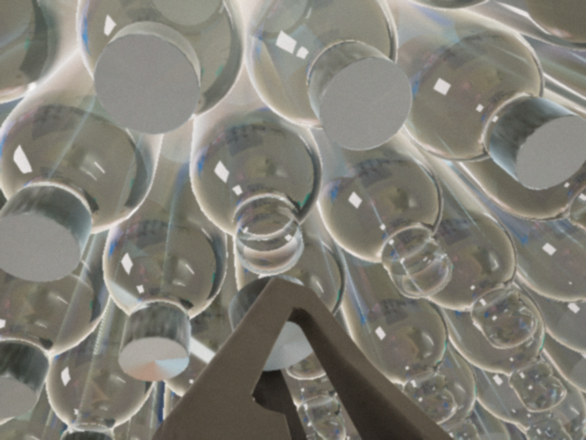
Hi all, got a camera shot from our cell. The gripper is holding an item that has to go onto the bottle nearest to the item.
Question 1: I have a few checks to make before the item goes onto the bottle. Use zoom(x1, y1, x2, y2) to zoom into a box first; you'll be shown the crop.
zoom(200, 200, 380, 380)
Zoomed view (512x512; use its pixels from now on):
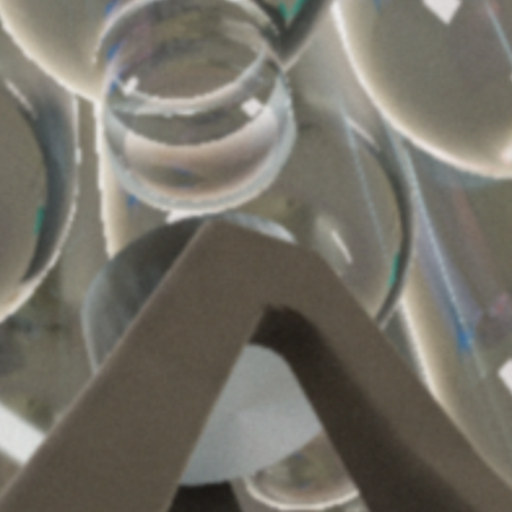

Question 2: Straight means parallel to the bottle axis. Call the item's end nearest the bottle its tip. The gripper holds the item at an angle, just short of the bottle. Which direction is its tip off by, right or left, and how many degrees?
Left, 8 degrees

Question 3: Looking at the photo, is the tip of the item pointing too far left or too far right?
It's pointing too far left.

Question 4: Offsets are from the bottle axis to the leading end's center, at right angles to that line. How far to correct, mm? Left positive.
-4.0 mm

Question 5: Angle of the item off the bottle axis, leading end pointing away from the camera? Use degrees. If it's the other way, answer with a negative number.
-5

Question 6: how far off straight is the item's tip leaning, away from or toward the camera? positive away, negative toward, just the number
-5°

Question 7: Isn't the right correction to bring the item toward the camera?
Yes
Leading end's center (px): (195, 296)
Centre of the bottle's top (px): (202, 142)
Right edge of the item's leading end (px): (304, 263)
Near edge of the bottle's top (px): (190, 64)
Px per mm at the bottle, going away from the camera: 6.1
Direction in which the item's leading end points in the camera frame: [-0.30, -0.60, 0.74]
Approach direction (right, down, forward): [-0.16, -0.56, 0.81]

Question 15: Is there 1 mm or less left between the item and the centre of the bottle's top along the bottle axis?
No
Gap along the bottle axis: 17.5 mm
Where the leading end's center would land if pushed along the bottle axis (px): (181, 202)
